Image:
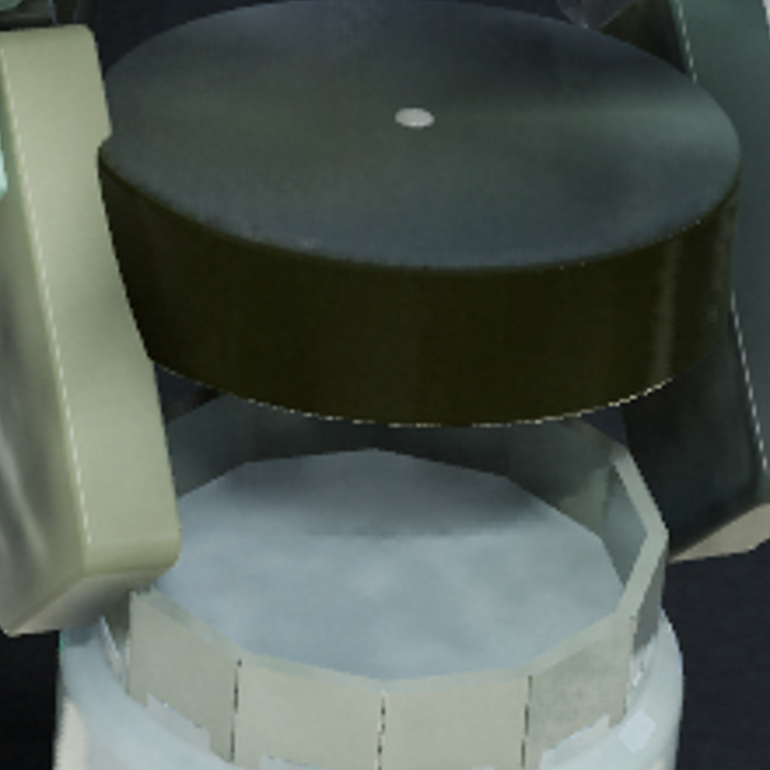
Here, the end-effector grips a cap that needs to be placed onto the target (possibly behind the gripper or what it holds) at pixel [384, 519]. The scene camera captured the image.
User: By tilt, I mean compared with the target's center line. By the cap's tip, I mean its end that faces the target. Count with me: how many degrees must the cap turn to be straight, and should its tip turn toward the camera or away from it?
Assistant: 10 degrees, away from the camera.
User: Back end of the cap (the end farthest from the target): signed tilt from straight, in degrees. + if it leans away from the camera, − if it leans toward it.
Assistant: 10°
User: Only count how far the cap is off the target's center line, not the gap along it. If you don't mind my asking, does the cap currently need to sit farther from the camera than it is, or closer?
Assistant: closer
